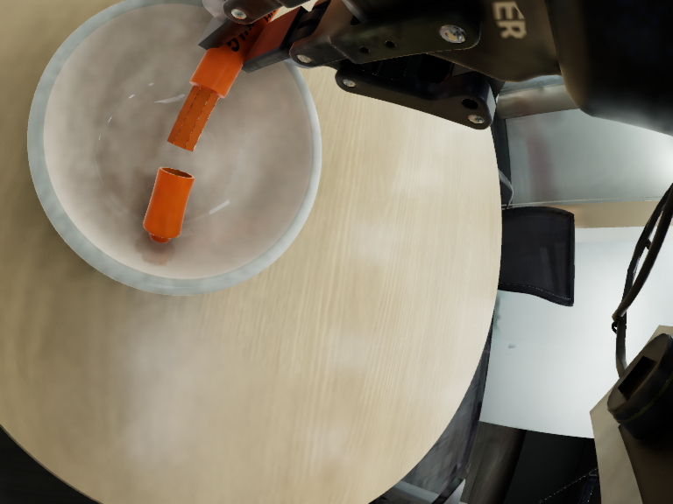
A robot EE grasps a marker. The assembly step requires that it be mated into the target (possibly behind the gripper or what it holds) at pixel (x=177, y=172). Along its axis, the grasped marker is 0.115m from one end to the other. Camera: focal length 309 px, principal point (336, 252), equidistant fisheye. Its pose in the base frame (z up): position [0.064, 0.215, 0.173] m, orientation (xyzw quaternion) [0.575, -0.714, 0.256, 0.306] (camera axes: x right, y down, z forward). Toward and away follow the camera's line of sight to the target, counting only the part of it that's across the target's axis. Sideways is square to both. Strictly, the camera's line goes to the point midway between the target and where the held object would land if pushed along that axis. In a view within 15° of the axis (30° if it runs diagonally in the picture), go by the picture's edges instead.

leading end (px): (180, 146)
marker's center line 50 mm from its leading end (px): (232, 45)
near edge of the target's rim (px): (176, 175)
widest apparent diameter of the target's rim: 32 px
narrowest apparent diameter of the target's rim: 5 px
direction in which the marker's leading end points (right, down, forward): [-0.45, 0.88, 0.16]
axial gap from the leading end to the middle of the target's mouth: 11.7 mm
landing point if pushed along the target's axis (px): (171, 171)
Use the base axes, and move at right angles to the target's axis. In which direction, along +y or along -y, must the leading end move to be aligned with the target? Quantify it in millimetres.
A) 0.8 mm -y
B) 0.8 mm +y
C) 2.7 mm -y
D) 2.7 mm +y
C
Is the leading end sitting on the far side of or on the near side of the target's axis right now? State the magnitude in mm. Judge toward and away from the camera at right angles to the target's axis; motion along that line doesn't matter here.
Can't tell exactly from this view: somewhere between 10.0 mm to the near side and 2.0 mm to the far side. I'd look again from closer, or from another side.
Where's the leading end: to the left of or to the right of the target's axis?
left
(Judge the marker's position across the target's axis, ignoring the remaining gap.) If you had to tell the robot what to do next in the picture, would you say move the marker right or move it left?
I'd say move it right.
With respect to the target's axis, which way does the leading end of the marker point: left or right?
left
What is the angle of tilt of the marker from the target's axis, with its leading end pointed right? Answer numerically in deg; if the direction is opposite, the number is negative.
-5.0
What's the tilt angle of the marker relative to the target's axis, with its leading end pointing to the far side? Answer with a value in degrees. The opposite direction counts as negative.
-1.0
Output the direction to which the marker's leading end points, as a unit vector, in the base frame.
[-0.82, 0.36, -0.45]
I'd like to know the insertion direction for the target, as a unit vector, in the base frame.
[-0.85, 0.28, -0.45]
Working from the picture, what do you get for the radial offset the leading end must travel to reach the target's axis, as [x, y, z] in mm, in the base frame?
[-0.5, -2.7, -0.6]
